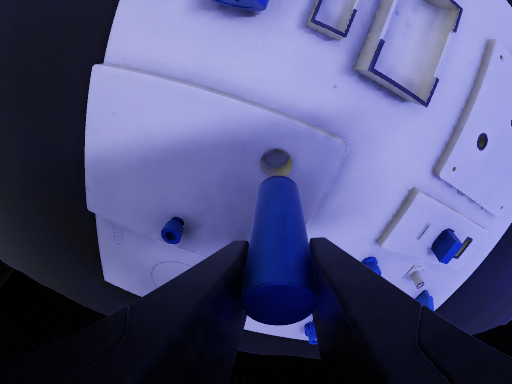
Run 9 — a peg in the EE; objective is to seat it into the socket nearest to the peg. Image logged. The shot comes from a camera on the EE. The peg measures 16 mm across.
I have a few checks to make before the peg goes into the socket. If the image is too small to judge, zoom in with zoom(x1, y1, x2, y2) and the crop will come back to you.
zoom(130, 130, 370, 370)
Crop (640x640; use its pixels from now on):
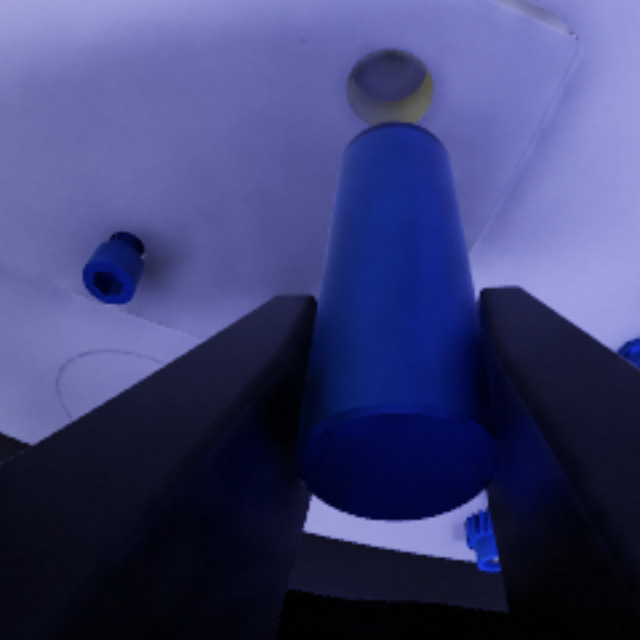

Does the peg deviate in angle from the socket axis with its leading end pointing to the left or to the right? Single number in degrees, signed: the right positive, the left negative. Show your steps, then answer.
Leading end at (395, 172)
30 mm back along its center line: (397, 311)
If it were straight, that would be at (399, 317)
The difference has a component of 2.5 px to the left
At about 9.91 px/mm, that's 2.5 / 9.91 = 0.3 mm
Its back end leans asin(0.3 / 30) = 1° that way, so its leading end points to the right
So: 1

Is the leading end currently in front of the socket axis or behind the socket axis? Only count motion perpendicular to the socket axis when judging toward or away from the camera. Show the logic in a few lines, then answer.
Leading end at (395, 172), socket at (389, 90)
Gap along the axis ≈ 36.8 mm
Pushed straight in, it lands at (391, 78)
Its miss has a component of 12.0 px toward the viewer
Scale that way ≈ 4.8 px/mm
Offset = 12.0 / 4.8 = 2.5 mm
So: in front

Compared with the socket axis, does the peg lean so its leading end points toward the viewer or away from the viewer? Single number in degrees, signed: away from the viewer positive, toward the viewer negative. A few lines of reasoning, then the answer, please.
Leading end at (395, 172)
30 mm back along its center line: (397, 311)
If it were straight, that would be at (399, 317)
The difference has a component of 5.8 px toward the viewer
At about 7.29 px/mm, that's 5.8 / 7.29 = 0.8 mm
Its back end leans asin(0.8 / 30) = 2° that way, so its leading end points away from the viewer
So: 2
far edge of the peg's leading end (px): (396, 220)
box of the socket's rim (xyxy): [347, 50, 433, 129]
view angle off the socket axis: 22°
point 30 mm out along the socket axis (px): (392, 164)
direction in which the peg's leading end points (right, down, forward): [0.07, -0.46, 0.89]
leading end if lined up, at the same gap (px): (392, 187)
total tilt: 2°
